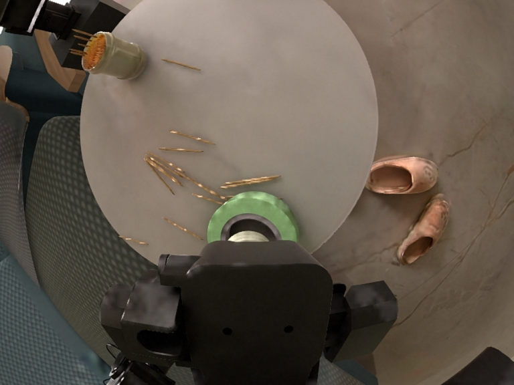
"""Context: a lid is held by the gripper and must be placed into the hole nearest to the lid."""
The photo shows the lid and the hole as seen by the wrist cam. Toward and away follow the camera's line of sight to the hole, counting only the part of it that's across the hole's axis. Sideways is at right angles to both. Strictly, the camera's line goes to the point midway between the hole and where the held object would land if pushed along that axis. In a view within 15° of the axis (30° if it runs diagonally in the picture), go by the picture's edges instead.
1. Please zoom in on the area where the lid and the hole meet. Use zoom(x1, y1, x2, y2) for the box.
zoom(200, 200, 300, 300)
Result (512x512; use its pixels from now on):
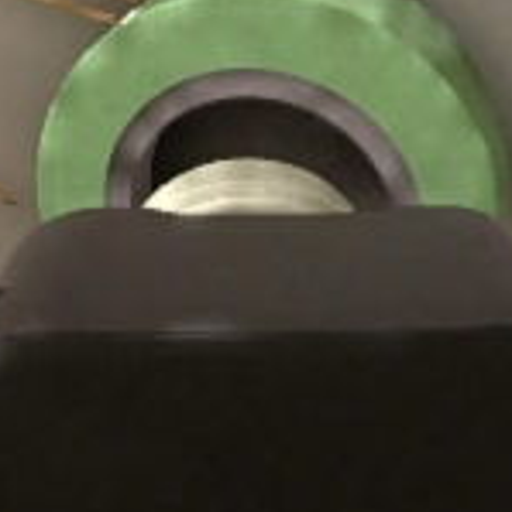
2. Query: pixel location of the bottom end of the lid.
[246, 271]
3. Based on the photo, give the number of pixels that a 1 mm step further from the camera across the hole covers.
4.5
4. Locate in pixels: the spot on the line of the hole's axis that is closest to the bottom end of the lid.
[246, 247]
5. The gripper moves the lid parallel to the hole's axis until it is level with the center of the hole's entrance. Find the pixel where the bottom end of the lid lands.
[259, 246]
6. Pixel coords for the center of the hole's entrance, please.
[259, 222]
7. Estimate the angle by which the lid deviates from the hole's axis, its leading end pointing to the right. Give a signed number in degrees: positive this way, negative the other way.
-14
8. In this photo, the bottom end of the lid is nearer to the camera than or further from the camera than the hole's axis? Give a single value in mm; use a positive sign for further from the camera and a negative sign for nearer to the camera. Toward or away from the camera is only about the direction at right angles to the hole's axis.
4.8
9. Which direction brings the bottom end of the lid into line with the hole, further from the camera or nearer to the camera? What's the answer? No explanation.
Nearer
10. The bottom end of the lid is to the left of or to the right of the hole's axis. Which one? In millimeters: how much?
Right, 2.2 mm
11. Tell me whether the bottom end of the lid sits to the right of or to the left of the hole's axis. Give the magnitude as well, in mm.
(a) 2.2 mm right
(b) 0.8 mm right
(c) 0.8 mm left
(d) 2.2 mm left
a
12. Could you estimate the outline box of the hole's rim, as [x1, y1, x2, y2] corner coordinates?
[130, 96, 394, 335]
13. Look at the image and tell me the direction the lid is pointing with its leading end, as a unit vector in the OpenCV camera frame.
[-0.06, -0.25, 0.97]
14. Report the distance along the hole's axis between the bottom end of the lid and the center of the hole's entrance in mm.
10.2 mm
